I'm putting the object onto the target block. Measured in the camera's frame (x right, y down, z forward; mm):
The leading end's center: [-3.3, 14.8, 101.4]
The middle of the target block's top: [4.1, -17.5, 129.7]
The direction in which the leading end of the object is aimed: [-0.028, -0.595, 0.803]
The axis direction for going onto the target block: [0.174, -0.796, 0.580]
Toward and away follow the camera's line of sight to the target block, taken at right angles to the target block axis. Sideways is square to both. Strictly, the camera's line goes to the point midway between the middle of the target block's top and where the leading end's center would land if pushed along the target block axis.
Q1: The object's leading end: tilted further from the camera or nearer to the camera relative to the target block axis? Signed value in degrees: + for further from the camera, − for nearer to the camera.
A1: 19

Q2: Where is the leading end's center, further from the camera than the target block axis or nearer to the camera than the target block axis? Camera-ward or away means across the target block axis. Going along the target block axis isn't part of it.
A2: Nearer

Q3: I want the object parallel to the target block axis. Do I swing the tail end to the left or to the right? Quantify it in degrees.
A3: Left, 9°
